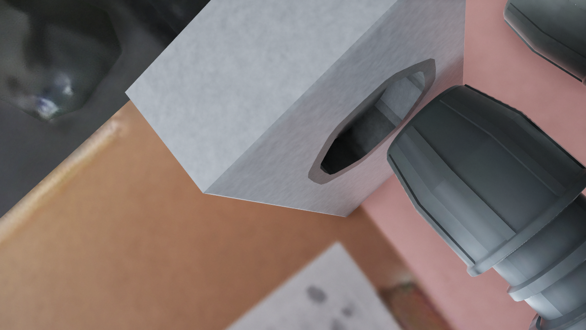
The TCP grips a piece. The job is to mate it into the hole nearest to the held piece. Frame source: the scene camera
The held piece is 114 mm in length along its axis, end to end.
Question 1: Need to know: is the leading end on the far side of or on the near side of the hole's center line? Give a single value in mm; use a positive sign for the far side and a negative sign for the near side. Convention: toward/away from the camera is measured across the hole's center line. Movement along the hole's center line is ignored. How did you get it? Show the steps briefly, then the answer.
Leading end at (422, 121), hole at (373, 126)
Gap along the axis ≈ 5.6 mm
Pushed straight in, it lands at (410, 110)
Its miss has a component of 14.5 px to the far side
Scale that way ≈ 0.79 px/mm
Offset = 14.5 / 0.79 = 18.4 mm
So: 18.4
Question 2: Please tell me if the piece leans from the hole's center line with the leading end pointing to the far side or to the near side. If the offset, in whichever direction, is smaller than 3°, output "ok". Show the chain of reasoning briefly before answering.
If it were straight, the piece would be seen about 78° from end-on
It's seen about 79° from end-on
Its back end leans 79 - 78 = 1° to the far side, so its leading end points to the near side
So: ok
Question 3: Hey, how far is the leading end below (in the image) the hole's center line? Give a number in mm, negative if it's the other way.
-11.6
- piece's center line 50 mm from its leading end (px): (541, 236)
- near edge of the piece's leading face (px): (416, 112)
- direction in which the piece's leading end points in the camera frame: [-0.63, -0.71, 0.31]
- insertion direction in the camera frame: [-0.63, -0.71, 0.32]
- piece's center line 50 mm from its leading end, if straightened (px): (542, 236)
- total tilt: 1°
